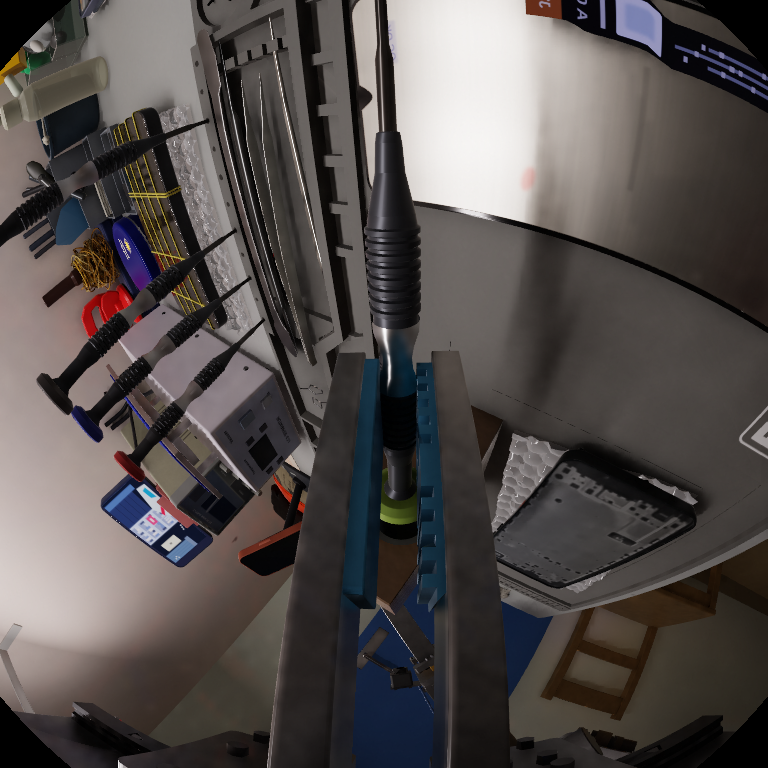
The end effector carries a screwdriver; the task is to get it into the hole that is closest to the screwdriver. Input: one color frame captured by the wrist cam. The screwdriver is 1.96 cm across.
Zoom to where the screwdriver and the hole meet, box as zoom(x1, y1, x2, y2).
zoom(200, 240, 590, 630)
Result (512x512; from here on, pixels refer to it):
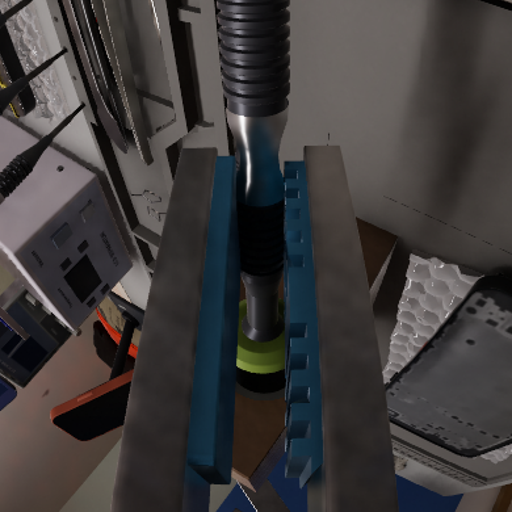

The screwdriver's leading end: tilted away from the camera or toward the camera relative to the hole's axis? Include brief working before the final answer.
If it were straight, the screwdriver would be seen about 23° from end-on
It's seen about 34° from end-on
Its tail end leans 34 - 23 = 11° away from the camera, so its leading end points toward the camera
Answer: Toward

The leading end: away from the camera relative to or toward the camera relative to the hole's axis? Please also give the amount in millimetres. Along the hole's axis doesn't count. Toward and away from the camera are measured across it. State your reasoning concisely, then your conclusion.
Leading end at (263, 339), hole at (264, 358)
Gap along the axis ≈ 23.0 mm
Pushed straight in, it lands at (265, 370)
Its miss has a component of 11.8 px toward the camera
Scale that way ≈ 3.32 px/mm
Offset = 11.8 / 3.32 = 3.6 mm
Answer: Toward, 3.6 mm

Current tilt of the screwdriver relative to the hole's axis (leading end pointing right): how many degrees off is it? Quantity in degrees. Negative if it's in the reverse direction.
-1
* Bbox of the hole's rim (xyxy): [228, 325, 301, 393]
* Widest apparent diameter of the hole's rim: 74 px
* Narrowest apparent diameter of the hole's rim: 67 px
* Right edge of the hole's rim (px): (301, 356)
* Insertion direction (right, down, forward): [0.06, 0.67, 0.74]
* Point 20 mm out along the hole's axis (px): (263, 330)
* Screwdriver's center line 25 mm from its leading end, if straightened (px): (260, 286)
